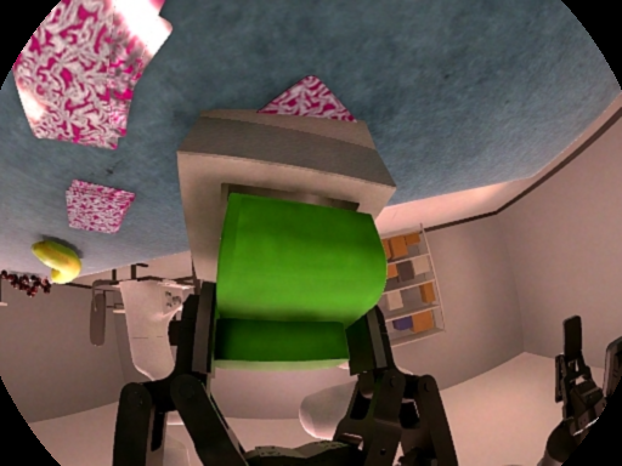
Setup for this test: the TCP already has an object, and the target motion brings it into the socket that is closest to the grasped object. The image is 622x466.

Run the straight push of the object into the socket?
No. Shift the object 4.2 mm to the left and 4.0 mm further from the camera. Then slide it straight in.
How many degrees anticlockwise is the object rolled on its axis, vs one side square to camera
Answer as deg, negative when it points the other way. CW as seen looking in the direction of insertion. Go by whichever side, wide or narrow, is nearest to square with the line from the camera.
-15
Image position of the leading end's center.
(288, 249)
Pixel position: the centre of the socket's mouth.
(280, 238)
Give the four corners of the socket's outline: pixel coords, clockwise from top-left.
(221, 182), (360, 203), (318, 272), (221, 264)
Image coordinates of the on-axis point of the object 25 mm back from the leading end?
(291, 295)
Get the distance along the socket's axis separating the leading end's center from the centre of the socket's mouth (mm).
10.1
